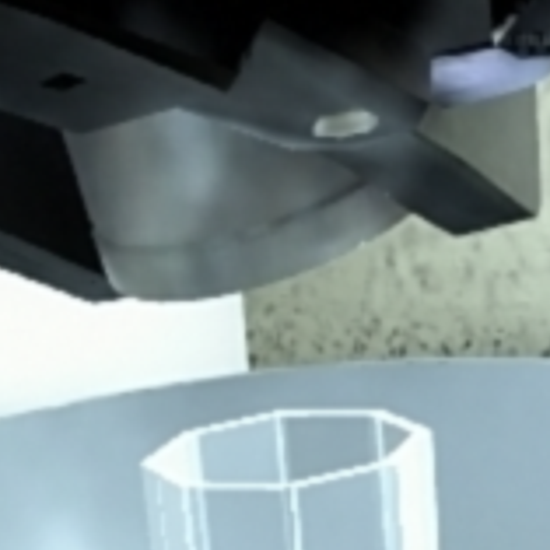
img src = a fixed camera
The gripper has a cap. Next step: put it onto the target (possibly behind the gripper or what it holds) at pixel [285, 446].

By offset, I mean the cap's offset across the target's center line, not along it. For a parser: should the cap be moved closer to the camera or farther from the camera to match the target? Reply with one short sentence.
It should be moved closer to the camera.
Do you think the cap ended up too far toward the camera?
No
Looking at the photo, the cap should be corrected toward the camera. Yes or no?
Yes
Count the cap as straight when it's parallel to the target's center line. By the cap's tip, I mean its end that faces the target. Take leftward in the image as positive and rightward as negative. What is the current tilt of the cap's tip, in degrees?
-12°
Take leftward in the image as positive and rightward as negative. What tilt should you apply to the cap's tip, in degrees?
12°
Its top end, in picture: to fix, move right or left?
right
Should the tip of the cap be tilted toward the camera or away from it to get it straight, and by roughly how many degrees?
Toward the camera, 12°
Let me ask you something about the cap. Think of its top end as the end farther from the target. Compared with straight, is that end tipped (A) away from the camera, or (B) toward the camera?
B
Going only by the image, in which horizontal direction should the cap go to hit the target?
Leftward
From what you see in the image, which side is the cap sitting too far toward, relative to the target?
The right
